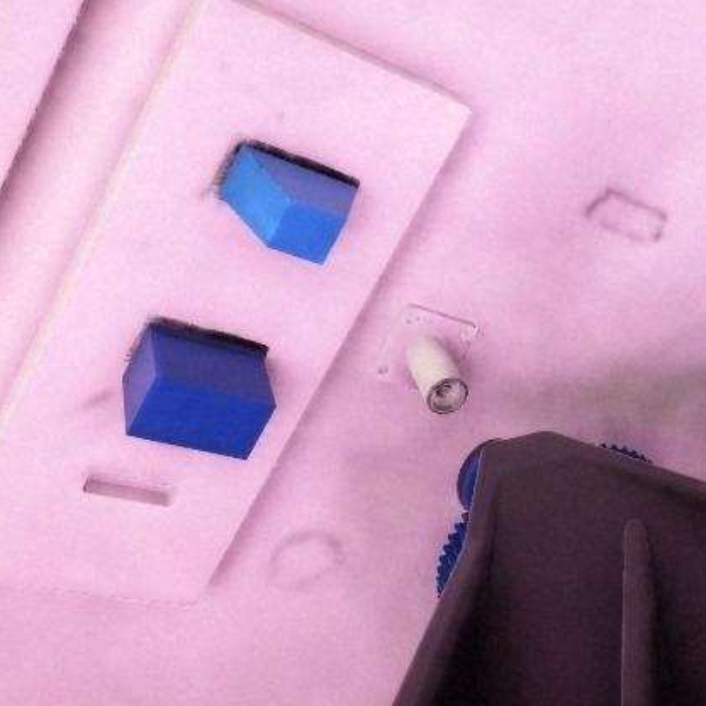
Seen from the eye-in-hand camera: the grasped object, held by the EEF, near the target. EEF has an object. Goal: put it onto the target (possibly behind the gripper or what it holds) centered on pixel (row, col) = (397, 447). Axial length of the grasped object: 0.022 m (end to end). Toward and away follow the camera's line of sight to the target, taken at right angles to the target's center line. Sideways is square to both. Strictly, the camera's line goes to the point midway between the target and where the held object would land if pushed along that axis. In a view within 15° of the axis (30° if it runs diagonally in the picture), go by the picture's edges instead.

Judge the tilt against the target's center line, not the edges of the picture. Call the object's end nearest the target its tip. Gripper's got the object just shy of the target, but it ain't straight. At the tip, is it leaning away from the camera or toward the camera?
Away
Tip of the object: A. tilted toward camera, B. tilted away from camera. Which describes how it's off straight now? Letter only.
B
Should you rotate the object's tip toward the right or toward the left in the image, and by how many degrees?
Toward the right, 20°
